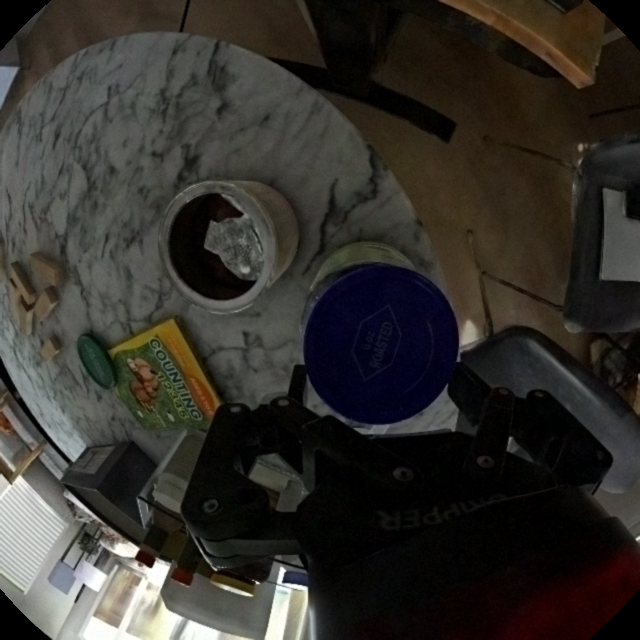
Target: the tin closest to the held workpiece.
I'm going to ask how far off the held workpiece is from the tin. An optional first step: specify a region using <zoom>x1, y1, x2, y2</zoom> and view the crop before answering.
<zoom>210, 140, 510, 440</zoom>
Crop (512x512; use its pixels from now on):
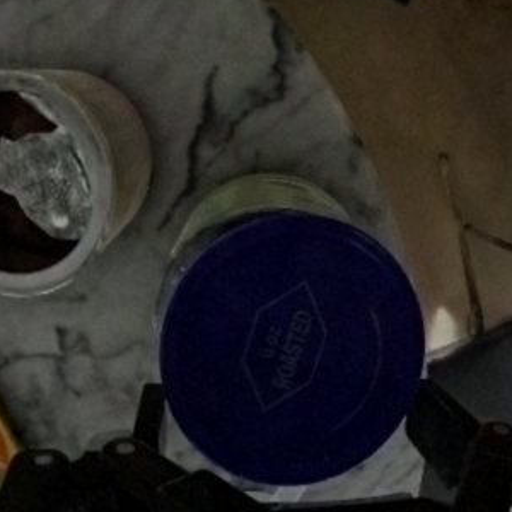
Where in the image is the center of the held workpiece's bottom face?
(296, 353)
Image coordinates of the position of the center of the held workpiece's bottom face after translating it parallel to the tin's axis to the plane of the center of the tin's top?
(294, 326)
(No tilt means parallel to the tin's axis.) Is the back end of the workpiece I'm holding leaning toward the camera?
Yes.
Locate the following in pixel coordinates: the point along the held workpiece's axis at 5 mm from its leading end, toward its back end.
(300, 355)
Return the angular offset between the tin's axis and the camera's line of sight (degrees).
27 deg
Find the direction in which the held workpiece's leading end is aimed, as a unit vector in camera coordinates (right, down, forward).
[-0.04, -0.07, 1.00]
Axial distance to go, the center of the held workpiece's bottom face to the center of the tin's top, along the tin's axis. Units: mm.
18.0 mm
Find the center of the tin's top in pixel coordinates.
(270, 326)
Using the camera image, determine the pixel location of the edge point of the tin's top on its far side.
(276, 422)
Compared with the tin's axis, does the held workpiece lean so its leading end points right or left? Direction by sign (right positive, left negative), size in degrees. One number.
-13
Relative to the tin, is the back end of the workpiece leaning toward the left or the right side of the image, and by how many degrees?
Toward the right side, 13 degrees
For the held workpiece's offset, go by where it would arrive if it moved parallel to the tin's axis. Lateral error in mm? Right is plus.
8.2 mm
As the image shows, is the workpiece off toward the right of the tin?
Yes
